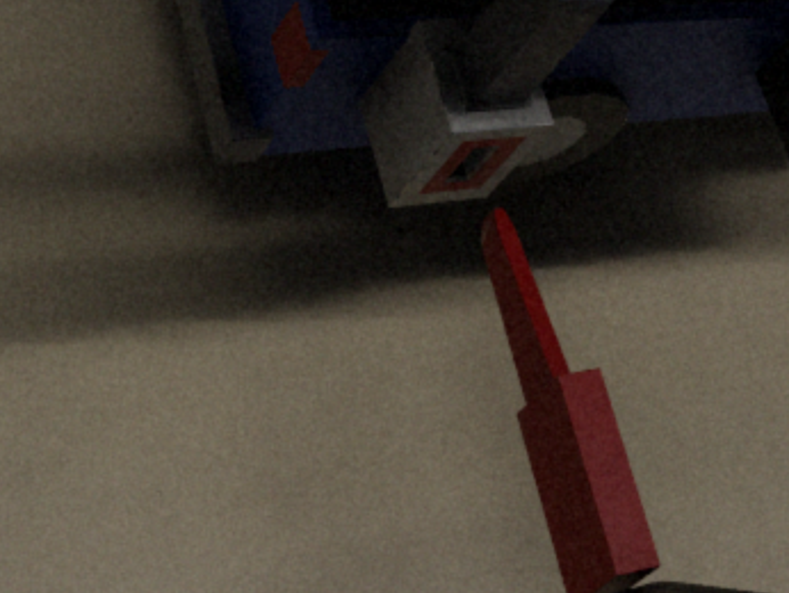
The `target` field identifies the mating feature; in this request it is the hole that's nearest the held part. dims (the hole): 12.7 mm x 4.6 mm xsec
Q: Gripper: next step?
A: Move the held part 0.9 mm left and 8.9 mm to the near side. Then push it straight in.
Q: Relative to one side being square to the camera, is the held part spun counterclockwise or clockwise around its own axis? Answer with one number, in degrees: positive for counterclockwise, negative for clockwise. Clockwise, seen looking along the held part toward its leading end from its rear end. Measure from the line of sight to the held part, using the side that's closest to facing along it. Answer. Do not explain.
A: -30
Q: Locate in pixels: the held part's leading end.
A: (492, 214)
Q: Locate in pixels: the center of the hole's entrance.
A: (472, 164)
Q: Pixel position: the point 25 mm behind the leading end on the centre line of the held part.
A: (527, 338)
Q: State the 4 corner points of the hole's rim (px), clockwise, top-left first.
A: (475, 148), (499, 147), (469, 180), (445, 182)
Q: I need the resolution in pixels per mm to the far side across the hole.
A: 2.0
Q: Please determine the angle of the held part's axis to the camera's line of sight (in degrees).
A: 70
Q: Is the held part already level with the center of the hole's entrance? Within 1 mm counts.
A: No
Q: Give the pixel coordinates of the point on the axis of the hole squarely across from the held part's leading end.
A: (482, 200)
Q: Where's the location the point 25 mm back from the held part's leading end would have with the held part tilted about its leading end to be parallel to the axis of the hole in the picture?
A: (528, 338)
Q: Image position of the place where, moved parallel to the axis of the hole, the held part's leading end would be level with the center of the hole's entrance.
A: (481, 180)
